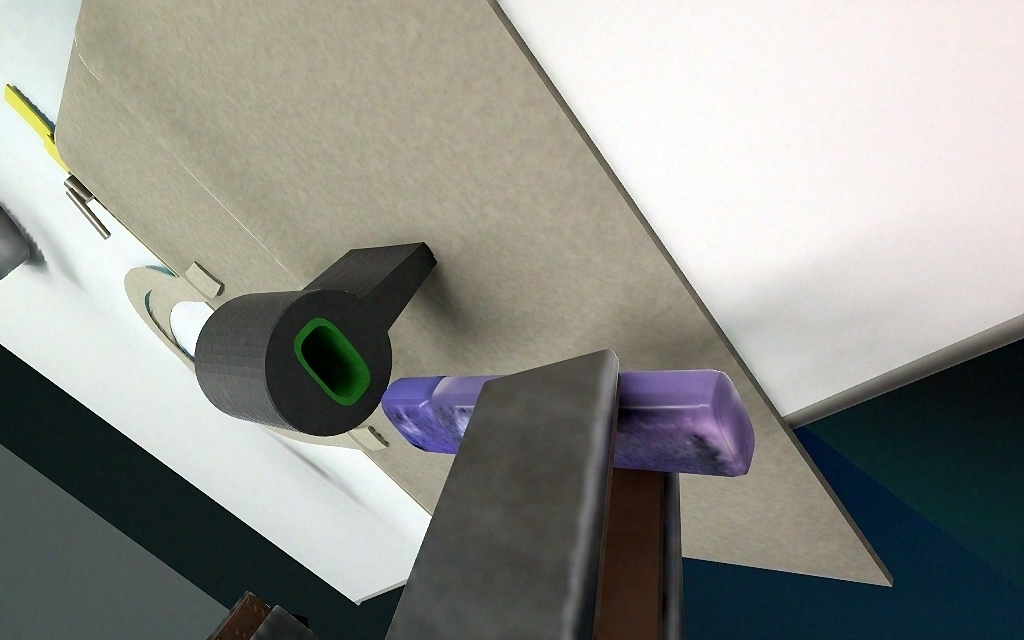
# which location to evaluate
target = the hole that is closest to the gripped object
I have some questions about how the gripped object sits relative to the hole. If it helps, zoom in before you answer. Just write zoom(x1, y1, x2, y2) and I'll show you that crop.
zoom(270, 190, 710, 630)
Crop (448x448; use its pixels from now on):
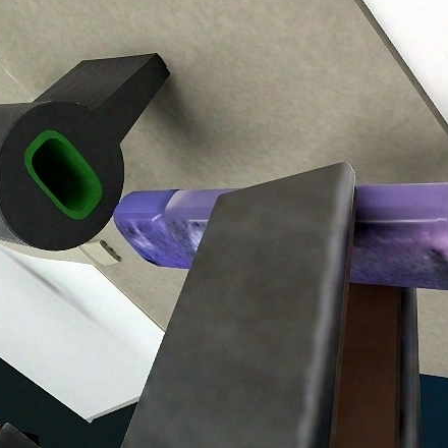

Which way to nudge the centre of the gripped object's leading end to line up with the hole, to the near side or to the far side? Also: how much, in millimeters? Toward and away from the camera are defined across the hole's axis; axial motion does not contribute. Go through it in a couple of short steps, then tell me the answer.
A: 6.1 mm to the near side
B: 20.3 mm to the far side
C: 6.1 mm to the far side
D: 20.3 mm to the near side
Leading end at (138, 228), hole at (65, 175)
Gap along the axis ≈ 26.1 mm
Pushed straight in, it lands at (78, 219)
Its miss has a component of 19.4 px to the far side
Scale that way ≈ 3.17 px/mm
Offset = 19.4 / 3.17 = 6.1 mm
Final answer: A

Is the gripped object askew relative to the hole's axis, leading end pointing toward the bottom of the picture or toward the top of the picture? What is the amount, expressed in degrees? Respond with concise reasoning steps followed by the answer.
Leading end at (138, 228)
50 mm back along its center line: (306, 233)
If it were straight, that would be at (302, 254)
The difference has a component of 20.6 px toward the top of the picture
At about 5.17 px/mm, that's 20.6 / 5.17 = 4.0 mm
Its rear end leans asin(4.0 / 50) = 5° that way, so its leading end points toward the bottom of the picture
Final answer: Down, 5°

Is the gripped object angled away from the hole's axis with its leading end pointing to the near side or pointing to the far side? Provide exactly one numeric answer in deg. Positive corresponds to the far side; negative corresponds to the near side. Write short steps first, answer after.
Leading end at (138, 228)
50 mm back along its center line: (306, 233)
If it were straight, that would be at (302, 254)
The difference has a component of 2.9 px to the far side
At about 3.01 px/mm, that's 2.9 / 3.01 = 1.0 mm
Its rear end leans asin(1.0 / 50) = 1° that way, so its leading end points to the near side
Final answer: -1
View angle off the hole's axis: 33°
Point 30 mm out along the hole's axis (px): (135, 181)
